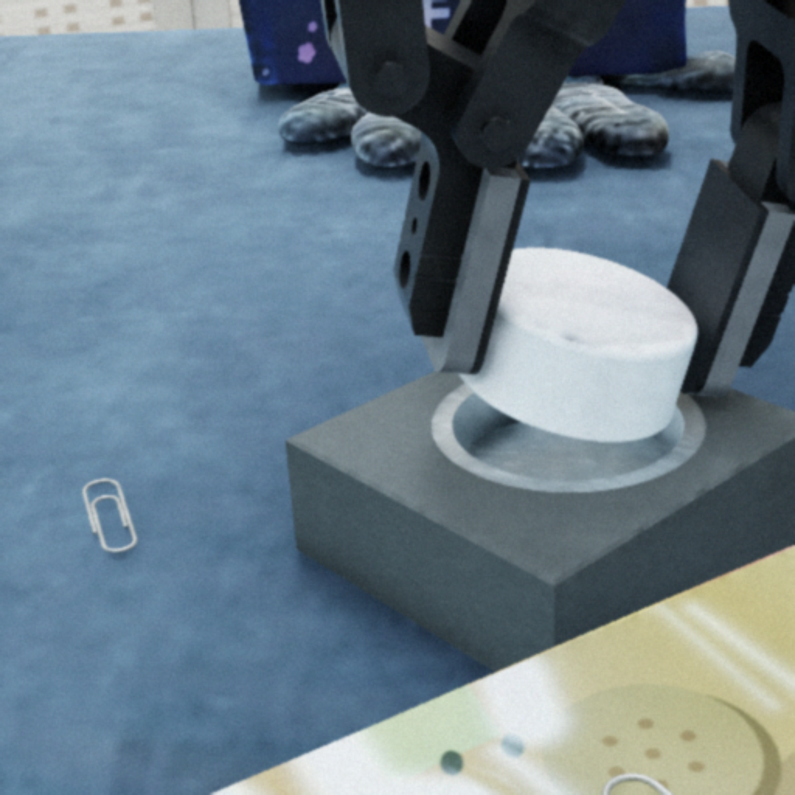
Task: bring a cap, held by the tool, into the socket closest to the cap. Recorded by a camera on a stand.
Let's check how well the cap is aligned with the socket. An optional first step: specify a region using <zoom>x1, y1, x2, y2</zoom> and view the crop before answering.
<zoom>305, 130, 795, 620</zoom>
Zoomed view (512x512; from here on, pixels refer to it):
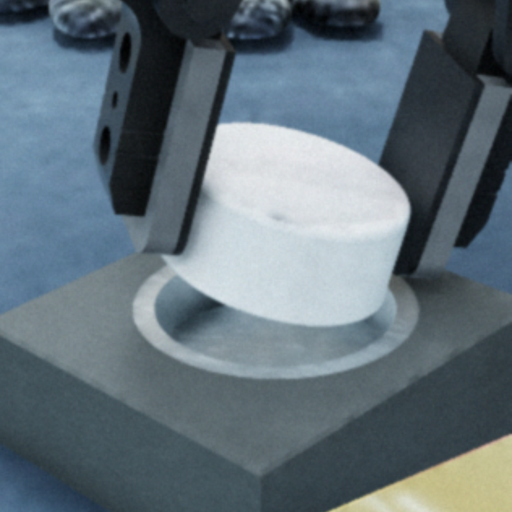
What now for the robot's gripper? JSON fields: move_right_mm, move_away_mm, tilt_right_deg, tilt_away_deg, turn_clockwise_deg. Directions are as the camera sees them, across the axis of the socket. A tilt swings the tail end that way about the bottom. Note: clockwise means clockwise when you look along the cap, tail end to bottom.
{"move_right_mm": 0.8, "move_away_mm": -1.6, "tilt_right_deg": -15, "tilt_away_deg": 0, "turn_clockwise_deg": 0}
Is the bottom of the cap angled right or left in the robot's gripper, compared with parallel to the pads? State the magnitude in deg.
left, 0.6 deg
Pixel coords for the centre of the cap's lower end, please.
(269, 262)
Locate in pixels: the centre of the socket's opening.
(274, 304)
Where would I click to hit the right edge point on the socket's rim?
(396, 304)
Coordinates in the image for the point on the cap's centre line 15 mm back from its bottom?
(293, 185)
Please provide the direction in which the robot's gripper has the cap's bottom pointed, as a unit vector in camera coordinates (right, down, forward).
[-0.21, 0.85, 0.48]
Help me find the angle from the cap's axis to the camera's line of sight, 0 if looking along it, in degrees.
63.7 deg
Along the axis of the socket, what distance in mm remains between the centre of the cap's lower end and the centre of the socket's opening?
7.3 mm
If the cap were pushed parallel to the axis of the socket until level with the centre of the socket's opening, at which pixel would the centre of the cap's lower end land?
(269, 300)
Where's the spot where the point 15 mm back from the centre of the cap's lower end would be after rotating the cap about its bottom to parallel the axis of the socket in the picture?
(269, 182)
